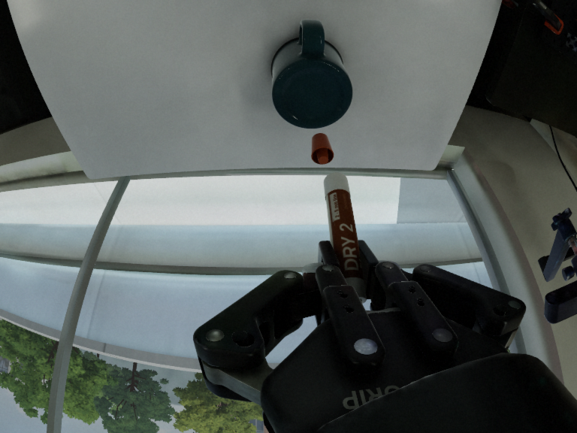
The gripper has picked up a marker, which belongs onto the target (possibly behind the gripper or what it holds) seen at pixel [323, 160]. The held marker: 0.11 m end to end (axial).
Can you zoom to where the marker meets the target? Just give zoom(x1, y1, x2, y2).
zoom(290, 130, 390, 230)
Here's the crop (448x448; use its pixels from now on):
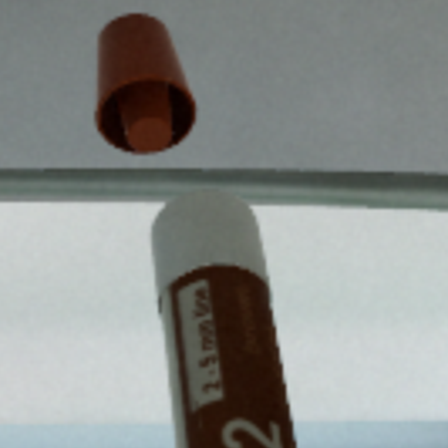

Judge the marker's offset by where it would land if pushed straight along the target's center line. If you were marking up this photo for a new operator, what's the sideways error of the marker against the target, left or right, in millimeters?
Right, 6 mm

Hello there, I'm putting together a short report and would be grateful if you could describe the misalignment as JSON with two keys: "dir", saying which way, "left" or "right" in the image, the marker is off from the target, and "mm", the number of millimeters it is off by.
{"dir": "right", "mm": 6}

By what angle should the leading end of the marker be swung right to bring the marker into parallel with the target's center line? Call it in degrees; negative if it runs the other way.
-1

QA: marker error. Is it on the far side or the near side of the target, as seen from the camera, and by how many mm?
Near side, 4 mm

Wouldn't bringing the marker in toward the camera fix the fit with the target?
No

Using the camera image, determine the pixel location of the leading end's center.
(203, 226)

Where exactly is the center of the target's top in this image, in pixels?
(149, 136)

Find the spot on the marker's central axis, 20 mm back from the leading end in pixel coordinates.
(218, 319)

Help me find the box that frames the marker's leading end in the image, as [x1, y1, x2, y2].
[149, 186, 257, 264]

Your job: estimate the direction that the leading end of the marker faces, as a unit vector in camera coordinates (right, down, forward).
[0.00, -0.79, 0.61]

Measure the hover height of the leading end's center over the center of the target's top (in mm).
29

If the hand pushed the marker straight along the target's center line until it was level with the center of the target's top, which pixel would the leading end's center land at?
(181, 113)

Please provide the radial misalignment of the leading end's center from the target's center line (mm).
7
